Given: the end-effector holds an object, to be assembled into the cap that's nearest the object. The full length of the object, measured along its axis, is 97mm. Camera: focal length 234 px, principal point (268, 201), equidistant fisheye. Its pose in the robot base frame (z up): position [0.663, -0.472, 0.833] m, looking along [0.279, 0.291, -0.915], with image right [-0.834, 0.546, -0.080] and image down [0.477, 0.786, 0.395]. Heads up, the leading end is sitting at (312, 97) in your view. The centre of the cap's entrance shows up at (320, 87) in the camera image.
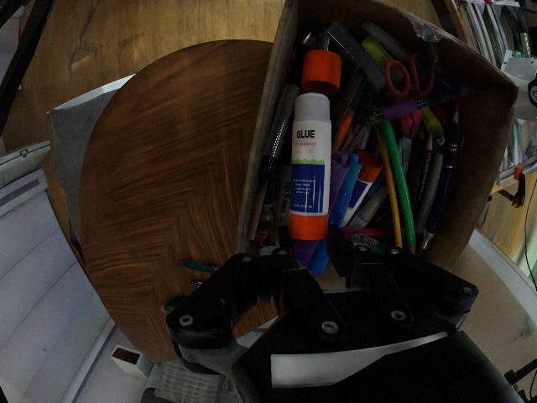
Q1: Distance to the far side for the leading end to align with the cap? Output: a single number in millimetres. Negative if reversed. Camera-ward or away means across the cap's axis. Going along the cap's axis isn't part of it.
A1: 3.0
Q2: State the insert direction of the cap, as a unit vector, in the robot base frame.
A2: [-0.61, -0.74, -0.28]
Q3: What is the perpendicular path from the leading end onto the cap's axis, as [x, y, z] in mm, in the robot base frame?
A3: [-3.6, 3.8, -2.3]
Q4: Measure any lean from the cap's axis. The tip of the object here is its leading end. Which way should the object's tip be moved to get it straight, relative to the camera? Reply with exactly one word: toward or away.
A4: toward
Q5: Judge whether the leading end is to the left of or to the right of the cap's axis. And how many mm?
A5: left, 4.8 mm
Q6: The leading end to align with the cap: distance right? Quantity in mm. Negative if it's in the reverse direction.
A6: 4.8
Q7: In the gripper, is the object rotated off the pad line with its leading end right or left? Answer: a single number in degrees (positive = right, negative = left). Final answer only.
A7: 1
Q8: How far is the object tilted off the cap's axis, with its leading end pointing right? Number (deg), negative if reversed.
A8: -6
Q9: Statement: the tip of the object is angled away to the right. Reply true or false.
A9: false
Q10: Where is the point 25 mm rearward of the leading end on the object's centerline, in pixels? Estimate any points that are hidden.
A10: (312, 131)
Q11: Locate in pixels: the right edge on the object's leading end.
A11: (328, 98)
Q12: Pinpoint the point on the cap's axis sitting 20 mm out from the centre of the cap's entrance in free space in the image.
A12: (317, 113)
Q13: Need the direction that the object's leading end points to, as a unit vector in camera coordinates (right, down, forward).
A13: [0.02, -1.00, -0.08]
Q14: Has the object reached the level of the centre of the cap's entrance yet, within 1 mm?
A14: no
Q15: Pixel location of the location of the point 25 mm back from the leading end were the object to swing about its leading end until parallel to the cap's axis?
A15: (308, 131)
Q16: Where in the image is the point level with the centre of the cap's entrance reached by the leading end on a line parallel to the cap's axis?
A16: (313, 85)
